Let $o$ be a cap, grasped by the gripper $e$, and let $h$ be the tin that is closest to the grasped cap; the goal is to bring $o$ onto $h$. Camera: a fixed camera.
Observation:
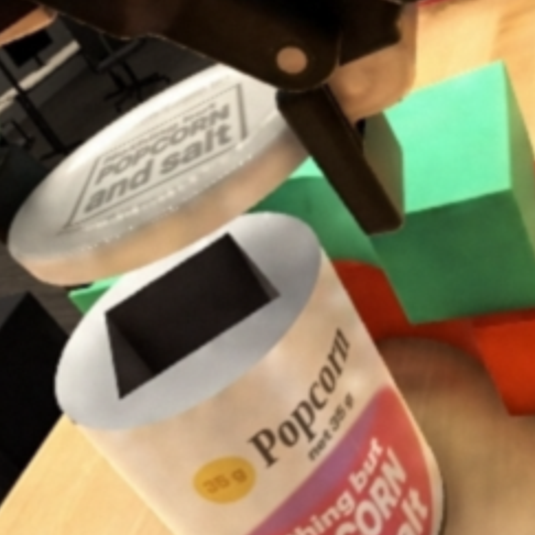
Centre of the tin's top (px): [180, 304]
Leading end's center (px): [176, 165]
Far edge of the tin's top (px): [152, 251]
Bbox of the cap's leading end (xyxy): [29, 70, 344, 286]
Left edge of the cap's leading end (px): [27, 262]
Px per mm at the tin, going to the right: 4.1
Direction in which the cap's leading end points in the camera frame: [0.48, 0.76, 0.44]
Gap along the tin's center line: 31.0 mm
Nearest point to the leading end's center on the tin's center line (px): [109, 205]
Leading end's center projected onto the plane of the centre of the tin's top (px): [242, 269]
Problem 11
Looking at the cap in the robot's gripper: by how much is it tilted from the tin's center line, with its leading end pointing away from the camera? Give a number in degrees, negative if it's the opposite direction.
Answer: 1
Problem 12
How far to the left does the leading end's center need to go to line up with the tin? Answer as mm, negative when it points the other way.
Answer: 17.4
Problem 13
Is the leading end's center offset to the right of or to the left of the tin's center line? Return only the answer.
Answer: Right
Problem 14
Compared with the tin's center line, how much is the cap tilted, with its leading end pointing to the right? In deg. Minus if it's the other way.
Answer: -1
